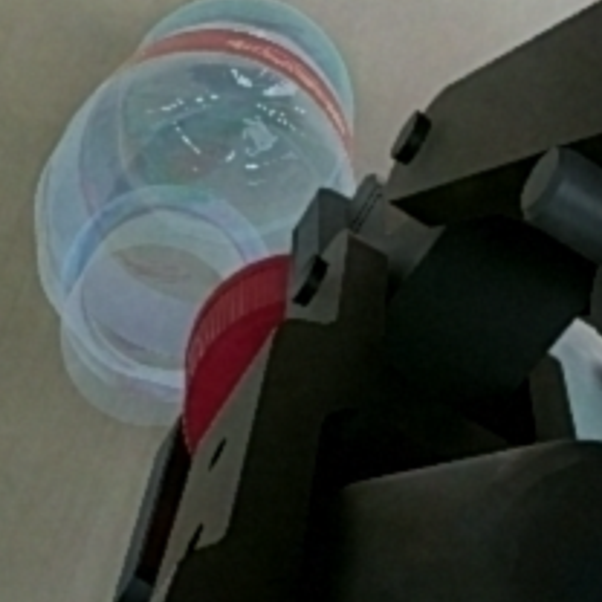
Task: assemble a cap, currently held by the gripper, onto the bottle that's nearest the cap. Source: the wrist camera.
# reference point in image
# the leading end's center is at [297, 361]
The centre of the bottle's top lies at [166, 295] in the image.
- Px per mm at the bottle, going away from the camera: 6.7
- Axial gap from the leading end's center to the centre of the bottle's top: 20.6 mm
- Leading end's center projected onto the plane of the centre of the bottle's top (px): [301, 301]
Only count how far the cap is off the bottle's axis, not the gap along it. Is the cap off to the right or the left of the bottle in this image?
The right
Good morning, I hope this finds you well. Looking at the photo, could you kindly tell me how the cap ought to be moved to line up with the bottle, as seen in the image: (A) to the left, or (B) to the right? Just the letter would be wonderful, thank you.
A
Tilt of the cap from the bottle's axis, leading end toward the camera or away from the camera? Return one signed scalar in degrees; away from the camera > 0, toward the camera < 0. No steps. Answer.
-1
